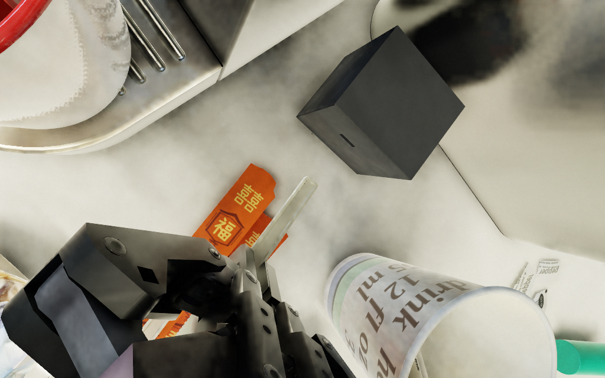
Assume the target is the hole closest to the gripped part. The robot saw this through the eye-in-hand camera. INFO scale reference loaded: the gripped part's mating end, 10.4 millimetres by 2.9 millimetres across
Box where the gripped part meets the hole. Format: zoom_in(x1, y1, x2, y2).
zoom_in(260, 120, 390, 250)
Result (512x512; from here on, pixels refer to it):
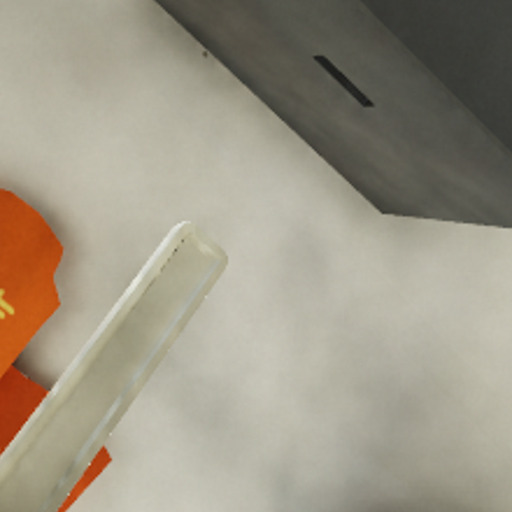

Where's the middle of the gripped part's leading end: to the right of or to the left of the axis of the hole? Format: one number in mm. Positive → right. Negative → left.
-1.7

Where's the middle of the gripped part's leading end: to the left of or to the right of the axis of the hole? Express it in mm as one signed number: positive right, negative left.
-1.7

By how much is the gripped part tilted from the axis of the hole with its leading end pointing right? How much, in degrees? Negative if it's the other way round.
-2

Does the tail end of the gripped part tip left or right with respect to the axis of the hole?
Right

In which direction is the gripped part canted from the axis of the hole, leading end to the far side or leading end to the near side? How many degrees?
Far side, 11 degrees

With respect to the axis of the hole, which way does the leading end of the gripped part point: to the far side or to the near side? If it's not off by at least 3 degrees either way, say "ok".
Far side

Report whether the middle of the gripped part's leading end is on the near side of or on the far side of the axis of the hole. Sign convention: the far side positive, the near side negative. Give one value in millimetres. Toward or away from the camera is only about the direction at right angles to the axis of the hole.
-0.4

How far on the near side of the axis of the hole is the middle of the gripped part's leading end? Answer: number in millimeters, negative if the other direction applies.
0.4

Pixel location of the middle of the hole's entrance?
(343, 81)

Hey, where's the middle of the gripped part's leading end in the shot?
(206, 238)

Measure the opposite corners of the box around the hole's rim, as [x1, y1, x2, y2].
[311, 54, 375, 106]

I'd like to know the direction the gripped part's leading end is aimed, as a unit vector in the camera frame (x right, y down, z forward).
[0.56, -0.77, 0.32]

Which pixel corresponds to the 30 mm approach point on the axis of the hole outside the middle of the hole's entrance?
(222, 236)

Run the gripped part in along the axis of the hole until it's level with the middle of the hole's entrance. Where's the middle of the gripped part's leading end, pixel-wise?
(335, 73)

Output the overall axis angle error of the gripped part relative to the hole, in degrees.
11 degrees
